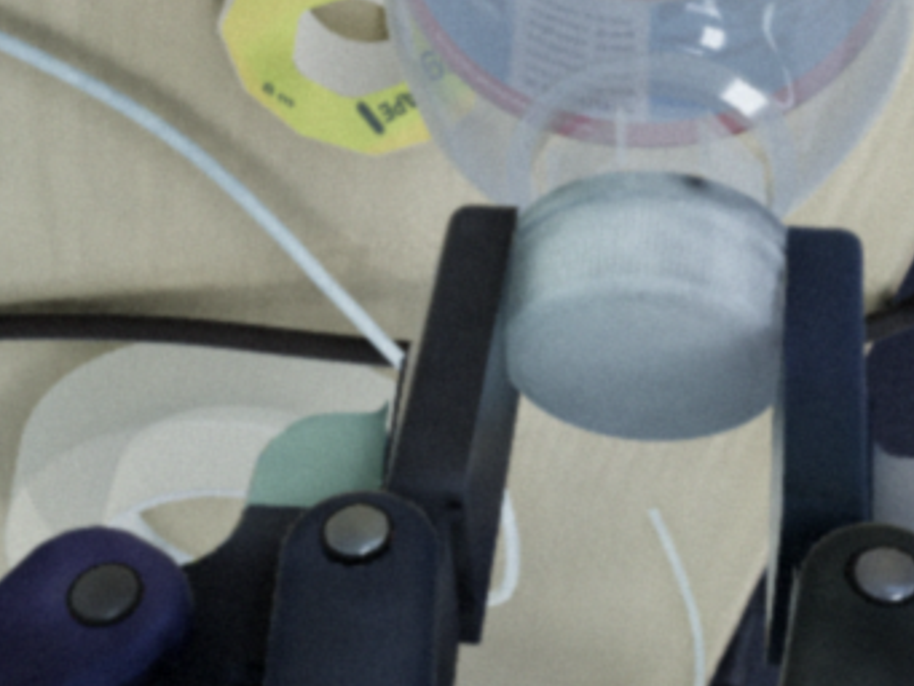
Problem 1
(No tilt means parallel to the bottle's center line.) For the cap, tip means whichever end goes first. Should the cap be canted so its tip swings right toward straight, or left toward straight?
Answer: Left
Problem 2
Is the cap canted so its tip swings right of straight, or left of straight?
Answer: Right
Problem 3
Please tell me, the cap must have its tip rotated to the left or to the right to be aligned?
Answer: To the left.
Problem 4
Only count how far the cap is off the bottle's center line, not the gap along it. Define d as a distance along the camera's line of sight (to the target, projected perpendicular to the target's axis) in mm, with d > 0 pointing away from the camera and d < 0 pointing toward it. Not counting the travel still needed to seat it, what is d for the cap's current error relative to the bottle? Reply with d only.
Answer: -2
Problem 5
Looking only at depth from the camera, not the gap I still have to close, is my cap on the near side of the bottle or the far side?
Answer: It's on the near side.
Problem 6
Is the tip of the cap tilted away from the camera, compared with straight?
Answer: No
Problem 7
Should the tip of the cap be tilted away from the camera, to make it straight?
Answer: Yes
